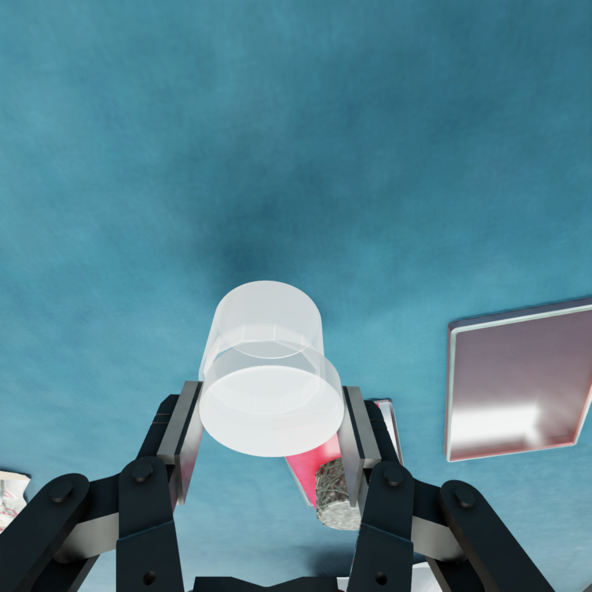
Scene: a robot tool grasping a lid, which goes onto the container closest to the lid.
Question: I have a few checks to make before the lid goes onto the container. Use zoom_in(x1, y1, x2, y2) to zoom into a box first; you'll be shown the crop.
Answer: zoom_in(140, 290, 370, 520)
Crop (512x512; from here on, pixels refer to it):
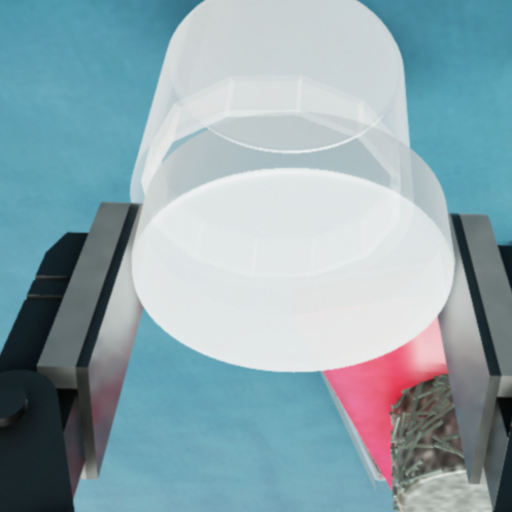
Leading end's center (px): (296,225)
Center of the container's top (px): (274,201)
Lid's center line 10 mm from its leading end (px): (294,271)
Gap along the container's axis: 4.8 mm
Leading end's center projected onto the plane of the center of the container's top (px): (297,203)
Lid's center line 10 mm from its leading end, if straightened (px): (293,273)

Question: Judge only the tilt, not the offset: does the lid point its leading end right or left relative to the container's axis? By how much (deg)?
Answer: 1.0° left

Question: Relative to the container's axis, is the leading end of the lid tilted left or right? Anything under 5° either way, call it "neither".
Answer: neither

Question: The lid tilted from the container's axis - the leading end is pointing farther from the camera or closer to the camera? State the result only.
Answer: Farther

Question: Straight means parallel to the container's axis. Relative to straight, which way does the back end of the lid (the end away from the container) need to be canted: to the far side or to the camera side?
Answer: Far side

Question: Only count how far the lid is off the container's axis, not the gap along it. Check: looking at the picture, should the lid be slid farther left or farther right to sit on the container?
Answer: Farther left

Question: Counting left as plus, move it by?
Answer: 4.3 mm
